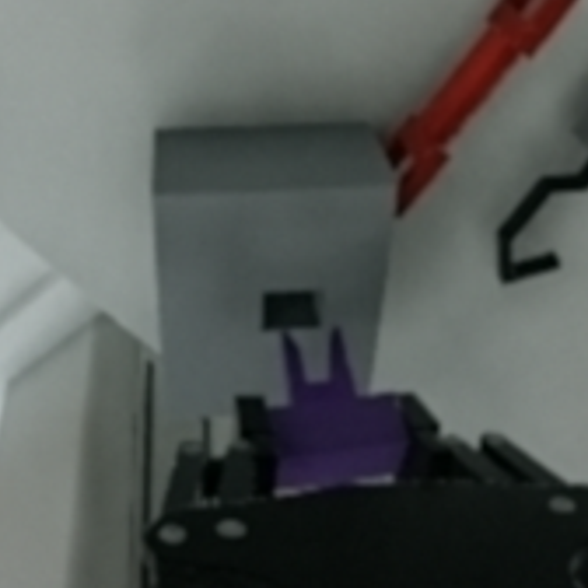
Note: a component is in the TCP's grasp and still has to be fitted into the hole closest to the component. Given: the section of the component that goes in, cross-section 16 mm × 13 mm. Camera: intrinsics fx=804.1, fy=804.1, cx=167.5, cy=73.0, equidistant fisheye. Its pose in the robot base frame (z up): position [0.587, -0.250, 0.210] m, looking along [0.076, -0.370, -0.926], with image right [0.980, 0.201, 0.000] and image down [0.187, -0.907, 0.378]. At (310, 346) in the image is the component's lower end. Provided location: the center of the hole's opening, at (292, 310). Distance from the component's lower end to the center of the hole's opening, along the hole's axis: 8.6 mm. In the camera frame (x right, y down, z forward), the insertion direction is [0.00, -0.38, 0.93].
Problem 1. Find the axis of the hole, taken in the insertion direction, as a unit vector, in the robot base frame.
[0.00, 0.00, -1.00]

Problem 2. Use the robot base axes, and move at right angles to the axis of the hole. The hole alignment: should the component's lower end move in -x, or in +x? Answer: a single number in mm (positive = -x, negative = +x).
6

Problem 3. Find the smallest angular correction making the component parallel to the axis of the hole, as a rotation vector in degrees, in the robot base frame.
[0, 0, 0]

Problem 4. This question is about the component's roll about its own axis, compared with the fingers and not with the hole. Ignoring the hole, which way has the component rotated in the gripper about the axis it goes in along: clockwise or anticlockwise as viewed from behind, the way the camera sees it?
anticlockwise

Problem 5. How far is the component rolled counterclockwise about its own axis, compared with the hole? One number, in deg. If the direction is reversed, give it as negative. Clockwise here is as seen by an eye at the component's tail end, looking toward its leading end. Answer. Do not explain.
4

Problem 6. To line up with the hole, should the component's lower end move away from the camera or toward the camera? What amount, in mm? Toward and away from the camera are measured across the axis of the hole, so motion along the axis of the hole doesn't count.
Toward, 7 mm

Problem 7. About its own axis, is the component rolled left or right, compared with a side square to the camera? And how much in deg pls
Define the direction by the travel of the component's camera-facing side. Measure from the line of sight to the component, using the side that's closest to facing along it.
Right, 8 deg

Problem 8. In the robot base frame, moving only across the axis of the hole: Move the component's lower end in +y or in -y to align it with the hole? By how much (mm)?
+y, 5 mm

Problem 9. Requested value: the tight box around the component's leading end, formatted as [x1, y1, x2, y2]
[280, 325, 339, 366]

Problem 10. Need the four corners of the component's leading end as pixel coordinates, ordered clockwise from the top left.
(280, 332), (339, 325), (339, 359), (282, 366)

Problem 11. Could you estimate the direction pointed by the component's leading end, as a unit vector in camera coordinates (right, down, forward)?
[0.00, -0.38, 0.93]

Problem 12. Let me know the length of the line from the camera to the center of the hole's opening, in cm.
22.5 cm

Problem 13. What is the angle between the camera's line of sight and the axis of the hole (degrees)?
40 deg

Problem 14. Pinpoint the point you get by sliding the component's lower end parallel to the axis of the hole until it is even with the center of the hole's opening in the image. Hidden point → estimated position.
(306, 326)

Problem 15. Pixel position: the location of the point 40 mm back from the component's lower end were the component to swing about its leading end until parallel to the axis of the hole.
(334, 455)
